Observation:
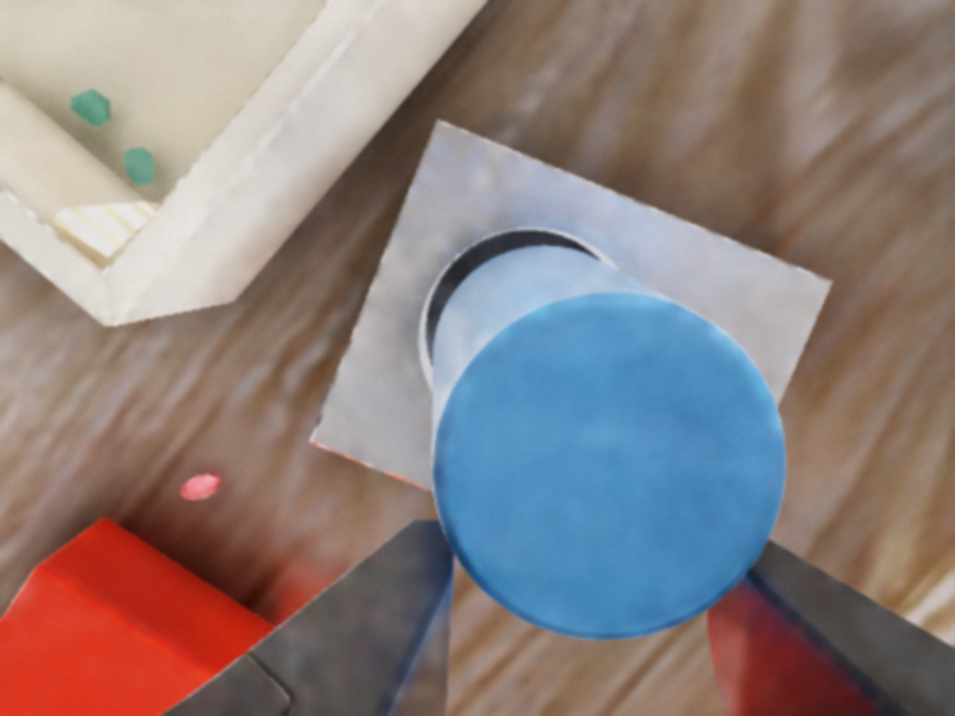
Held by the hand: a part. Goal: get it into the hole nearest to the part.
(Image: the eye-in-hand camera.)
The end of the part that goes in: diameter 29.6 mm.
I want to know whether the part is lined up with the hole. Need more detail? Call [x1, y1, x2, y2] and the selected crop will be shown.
[370, 110, 770, 510]
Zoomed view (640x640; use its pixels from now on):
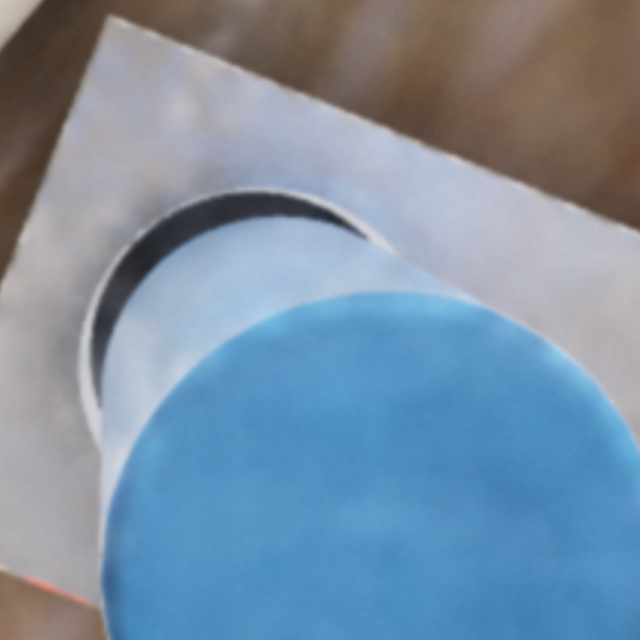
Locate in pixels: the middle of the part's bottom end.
(277, 391)
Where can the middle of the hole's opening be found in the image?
(257, 368)
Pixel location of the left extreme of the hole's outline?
(78, 368)
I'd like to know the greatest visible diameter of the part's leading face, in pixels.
351 px
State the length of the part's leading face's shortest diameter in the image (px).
343 px
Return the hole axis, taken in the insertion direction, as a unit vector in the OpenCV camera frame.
[0.02, -0.10, 1.00]
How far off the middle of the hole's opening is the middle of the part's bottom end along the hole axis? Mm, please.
Unclear when looking along the axis: probably 0 to 10 mm. A look from the side would help.
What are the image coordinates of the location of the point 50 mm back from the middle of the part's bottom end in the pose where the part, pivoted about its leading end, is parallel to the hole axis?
(314, 474)
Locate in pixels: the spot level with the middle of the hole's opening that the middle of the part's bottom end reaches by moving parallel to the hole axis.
(276, 389)
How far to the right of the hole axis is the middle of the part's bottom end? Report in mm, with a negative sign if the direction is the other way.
+1.6
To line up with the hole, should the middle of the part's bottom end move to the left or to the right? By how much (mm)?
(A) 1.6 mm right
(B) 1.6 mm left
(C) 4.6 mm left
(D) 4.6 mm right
B
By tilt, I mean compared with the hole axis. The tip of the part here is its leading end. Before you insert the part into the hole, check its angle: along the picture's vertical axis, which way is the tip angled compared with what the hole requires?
Up
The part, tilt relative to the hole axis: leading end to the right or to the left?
left
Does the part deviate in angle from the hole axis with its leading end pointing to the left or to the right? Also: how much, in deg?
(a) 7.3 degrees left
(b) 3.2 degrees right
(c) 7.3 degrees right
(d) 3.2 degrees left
d
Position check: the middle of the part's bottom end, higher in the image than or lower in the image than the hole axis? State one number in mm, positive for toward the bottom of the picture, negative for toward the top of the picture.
+1.8
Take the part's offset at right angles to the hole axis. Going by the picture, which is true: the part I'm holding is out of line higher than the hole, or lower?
lower
